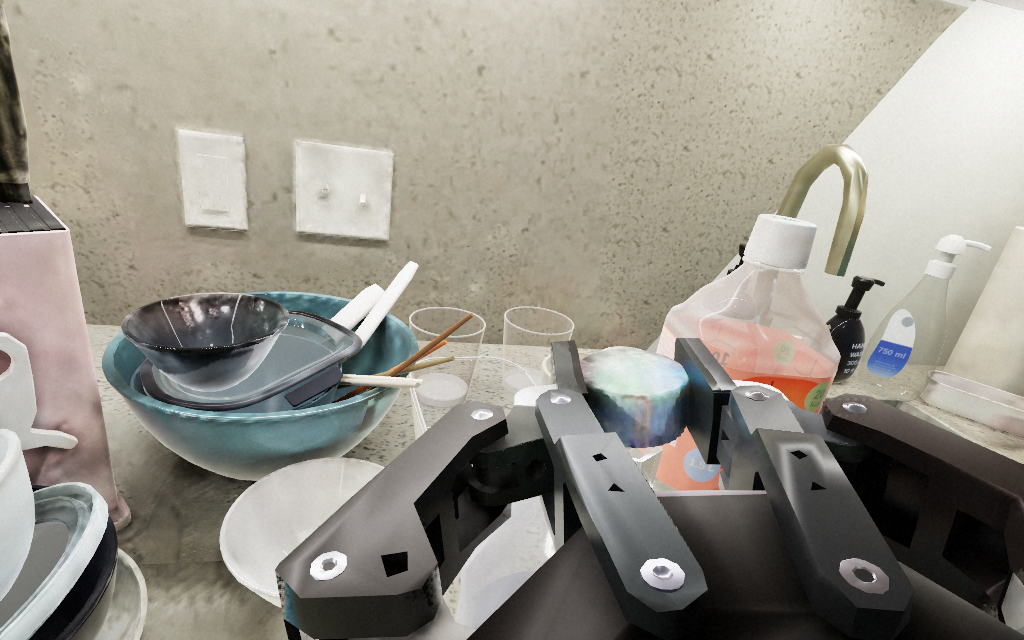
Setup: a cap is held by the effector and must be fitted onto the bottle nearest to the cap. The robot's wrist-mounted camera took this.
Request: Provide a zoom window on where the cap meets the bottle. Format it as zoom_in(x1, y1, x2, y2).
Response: zoom_in(550, 340, 720, 510)
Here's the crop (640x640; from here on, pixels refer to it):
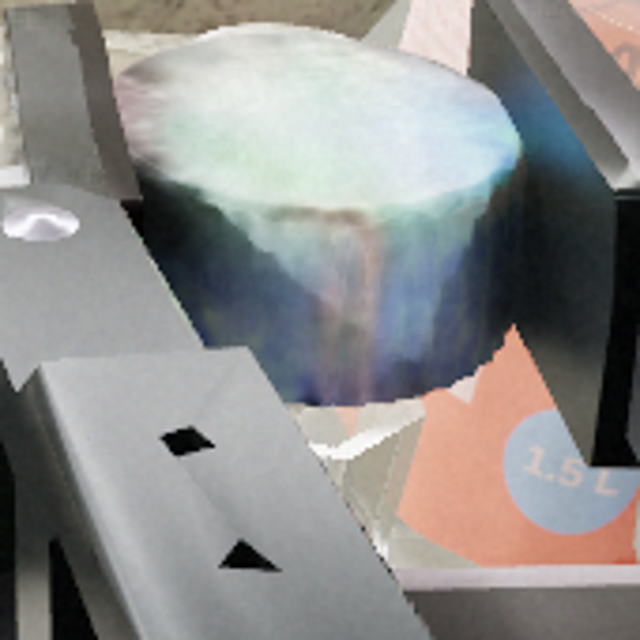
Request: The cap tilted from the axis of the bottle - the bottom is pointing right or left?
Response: Right
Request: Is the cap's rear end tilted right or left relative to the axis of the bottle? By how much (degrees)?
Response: Left, 10 deg
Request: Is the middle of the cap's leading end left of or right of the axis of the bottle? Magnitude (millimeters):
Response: Right, 2.0 mm
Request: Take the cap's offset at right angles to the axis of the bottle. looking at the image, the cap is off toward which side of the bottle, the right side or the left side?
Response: the right side
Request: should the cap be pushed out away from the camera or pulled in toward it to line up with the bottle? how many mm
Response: pulled in toward the camera, 1.8 mm
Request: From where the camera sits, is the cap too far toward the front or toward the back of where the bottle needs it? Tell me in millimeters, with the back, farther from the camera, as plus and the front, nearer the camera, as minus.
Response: +1.8 mm
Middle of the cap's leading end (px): x=294, y=291
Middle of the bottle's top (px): x=252, y=350
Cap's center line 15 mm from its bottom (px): x=305, y=124
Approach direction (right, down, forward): [-0.14, 0.92, 0.37]
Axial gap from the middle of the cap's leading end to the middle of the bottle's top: 5.3 mm
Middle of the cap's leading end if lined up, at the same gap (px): x=267, y=294
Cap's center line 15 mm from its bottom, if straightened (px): x=338, y=128
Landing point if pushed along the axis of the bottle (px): x=280, y=346
